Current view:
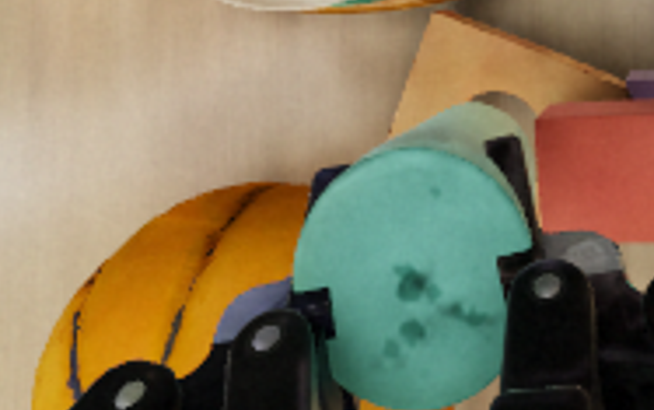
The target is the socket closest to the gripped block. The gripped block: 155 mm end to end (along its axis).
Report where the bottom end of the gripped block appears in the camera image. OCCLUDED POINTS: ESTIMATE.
(473, 167)
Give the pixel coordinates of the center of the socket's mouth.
(495, 147)
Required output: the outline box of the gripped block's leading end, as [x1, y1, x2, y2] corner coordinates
[411, 102, 534, 233]
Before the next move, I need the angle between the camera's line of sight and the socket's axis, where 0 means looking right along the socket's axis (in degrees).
13
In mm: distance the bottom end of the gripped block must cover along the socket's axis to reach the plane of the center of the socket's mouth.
Unclear when looking along the axis: about 36 to 76 mm. A side view would settle it.
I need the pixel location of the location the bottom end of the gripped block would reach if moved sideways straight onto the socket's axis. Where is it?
(461, 181)
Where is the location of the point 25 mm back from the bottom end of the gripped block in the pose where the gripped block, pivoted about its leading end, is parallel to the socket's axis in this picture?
(455, 183)
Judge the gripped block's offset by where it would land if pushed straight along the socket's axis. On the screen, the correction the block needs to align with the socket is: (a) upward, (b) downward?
(b) downward
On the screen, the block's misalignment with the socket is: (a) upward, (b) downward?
(a) upward
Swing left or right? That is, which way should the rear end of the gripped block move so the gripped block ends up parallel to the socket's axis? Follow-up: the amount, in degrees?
7° left
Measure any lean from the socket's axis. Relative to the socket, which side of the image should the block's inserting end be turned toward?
Right
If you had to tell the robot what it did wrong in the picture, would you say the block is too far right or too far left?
I'd say it's too far right.
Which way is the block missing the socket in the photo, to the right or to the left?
It's missing it to the right.
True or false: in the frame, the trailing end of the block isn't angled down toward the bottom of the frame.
True
